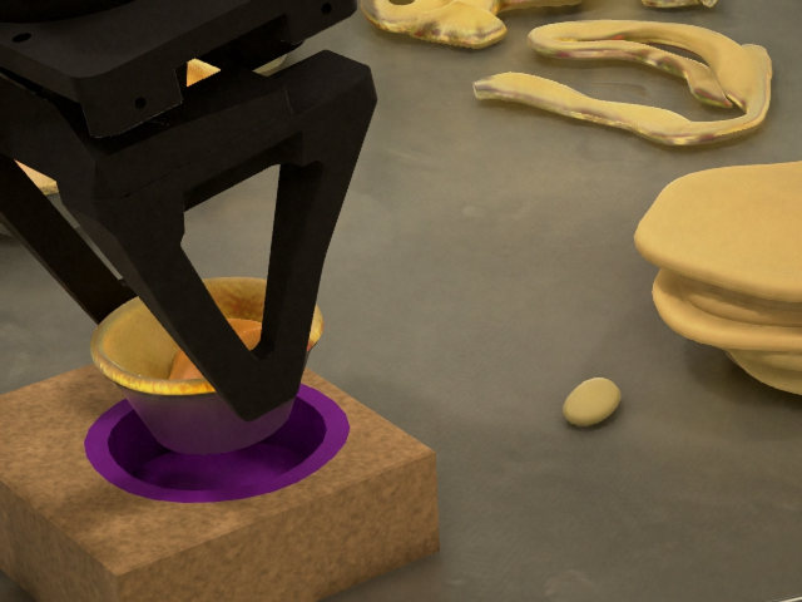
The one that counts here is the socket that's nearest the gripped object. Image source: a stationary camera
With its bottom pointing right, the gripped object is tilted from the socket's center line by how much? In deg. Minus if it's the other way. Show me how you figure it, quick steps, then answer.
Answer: Bottom at (222, 423)
10 mm back along its center line: (215, 384)
If it were straight, that would be at (219, 384)
The difference has a component of 3.9 px left
At about 4.47 px/mm, that's 3.9 / 4.47 = 0.9 mm
Its rear end leans asin(0.9 / 10) = 5° that way, so its bottom points right
So: 5

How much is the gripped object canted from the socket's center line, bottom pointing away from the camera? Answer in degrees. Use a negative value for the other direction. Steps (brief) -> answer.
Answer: If it were straight, the gripped object would be seen about 61° from end-on
It's seen about 62° from end-on
Its rear end leans 62 - 61 = 1° away from the camera, so its bottom points towards the camera
So: -1
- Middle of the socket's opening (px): (217, 436)
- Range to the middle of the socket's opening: 66.1 cm
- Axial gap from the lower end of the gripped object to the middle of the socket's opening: 2.8 mm
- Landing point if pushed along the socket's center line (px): (223, 434)
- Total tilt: 5 degrees
